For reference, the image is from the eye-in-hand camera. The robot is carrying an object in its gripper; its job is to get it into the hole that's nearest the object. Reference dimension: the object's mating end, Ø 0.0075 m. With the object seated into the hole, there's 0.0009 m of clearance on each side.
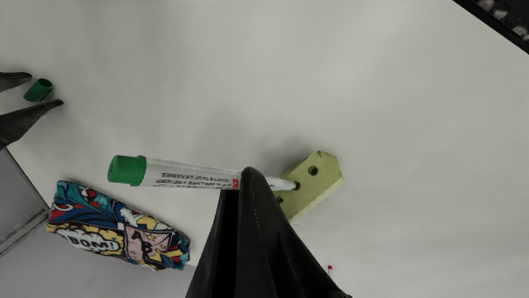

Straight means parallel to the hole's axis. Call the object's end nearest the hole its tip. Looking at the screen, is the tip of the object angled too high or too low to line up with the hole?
Too high
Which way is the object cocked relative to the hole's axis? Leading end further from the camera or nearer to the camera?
Nearer
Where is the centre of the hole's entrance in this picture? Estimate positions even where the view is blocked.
(295, 185)
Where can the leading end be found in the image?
(295, 185)
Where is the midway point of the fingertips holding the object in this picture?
(253, 181)
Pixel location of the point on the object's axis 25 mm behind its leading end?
(282, 184)
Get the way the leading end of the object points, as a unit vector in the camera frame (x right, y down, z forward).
[0.59, 0.22, 0.78]
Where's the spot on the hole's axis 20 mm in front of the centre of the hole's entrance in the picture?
(287, 183)
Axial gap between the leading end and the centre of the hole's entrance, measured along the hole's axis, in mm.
Can't tell exactly at this size: about 0 to 10 mm. A closer look would settle it.
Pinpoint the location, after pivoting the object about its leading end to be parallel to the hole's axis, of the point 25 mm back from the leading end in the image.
(285, 183)
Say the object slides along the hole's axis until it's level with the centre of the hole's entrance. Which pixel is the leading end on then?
(295, 185)
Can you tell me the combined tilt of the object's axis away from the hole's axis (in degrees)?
7.2°
